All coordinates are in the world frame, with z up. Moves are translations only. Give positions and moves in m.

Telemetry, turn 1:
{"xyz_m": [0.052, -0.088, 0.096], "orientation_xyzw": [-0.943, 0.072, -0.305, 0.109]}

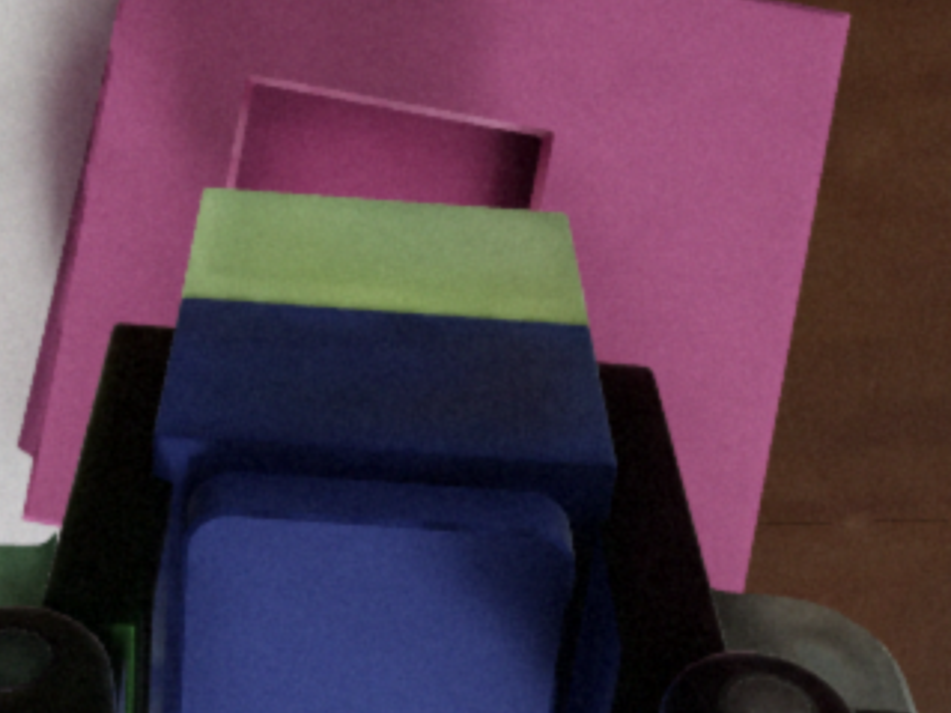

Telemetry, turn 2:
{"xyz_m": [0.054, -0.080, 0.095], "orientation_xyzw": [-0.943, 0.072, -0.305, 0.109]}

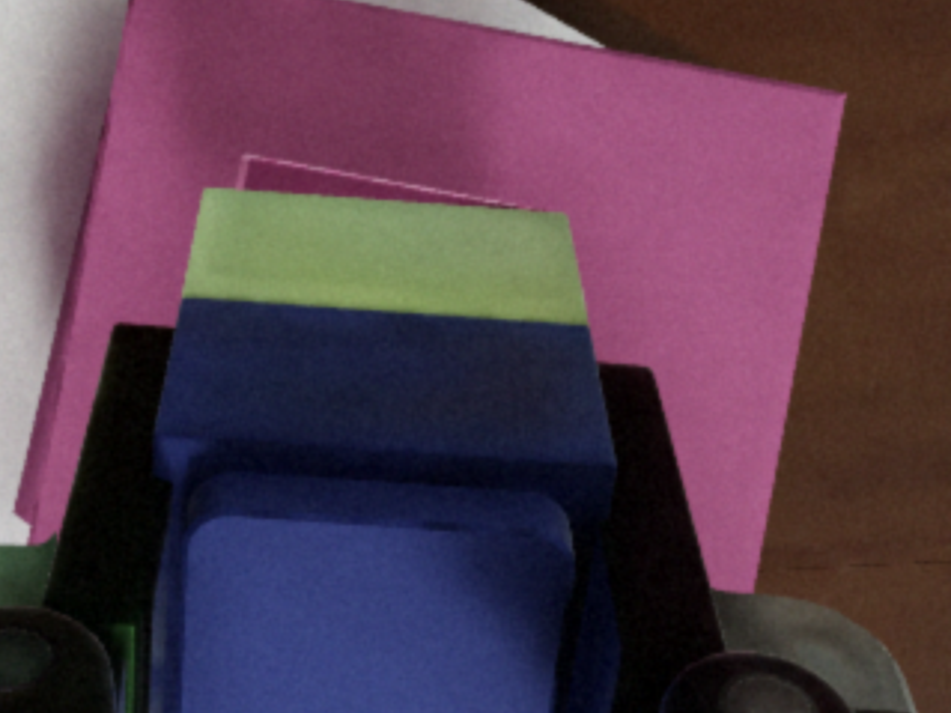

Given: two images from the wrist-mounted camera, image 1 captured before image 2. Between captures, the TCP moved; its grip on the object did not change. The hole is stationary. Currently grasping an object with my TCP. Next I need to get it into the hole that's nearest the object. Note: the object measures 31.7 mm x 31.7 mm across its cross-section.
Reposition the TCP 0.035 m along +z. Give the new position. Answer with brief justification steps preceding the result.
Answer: Now at [0.054, -0.080, 0.095]
Move by [0.000, 0.000, 0.035]
x: 0.054 + 0.000 = 0.054
y: -0.080 + 0.000 = -0.080
z: 0.095 + 0.035 = 0.130
Answer: [0.054, -0.080, 0.130]
